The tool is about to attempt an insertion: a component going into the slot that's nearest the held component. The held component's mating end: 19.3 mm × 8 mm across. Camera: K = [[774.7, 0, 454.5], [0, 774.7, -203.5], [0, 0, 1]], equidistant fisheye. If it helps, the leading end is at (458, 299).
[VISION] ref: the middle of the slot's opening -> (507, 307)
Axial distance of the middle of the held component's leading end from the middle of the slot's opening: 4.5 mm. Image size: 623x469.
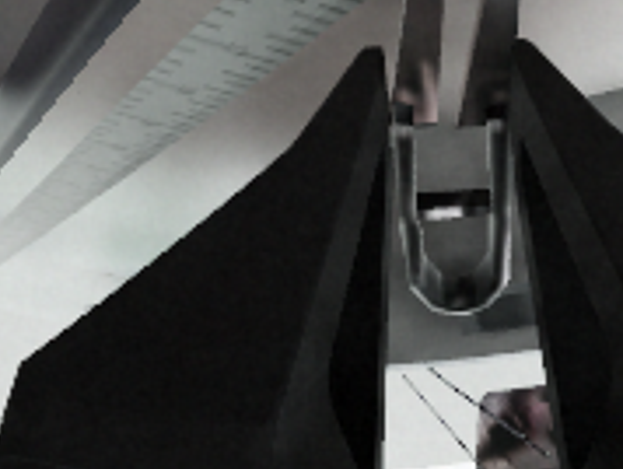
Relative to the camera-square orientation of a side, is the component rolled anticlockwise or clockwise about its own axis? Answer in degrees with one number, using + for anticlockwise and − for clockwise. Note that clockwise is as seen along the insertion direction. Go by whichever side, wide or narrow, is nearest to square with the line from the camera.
+3
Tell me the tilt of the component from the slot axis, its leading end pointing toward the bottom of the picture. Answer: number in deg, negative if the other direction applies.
+21
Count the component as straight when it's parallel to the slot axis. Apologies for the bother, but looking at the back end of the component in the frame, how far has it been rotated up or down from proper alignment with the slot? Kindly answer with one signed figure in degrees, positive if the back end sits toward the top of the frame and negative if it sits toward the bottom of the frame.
+21°
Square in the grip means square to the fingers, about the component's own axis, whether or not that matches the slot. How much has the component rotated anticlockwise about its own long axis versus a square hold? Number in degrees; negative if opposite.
0
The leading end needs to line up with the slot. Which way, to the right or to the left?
right
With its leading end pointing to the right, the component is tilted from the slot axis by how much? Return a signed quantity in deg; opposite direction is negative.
-14
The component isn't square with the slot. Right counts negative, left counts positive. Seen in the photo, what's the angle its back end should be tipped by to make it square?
14°
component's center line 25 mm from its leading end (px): (458, 241)
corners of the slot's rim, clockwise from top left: (457, 291), (553, 277), (560, 321), (461, 335)
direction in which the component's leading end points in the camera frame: [0.00, 0.90, 0.43]
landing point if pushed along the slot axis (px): (463, 301)
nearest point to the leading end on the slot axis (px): (503, 305)
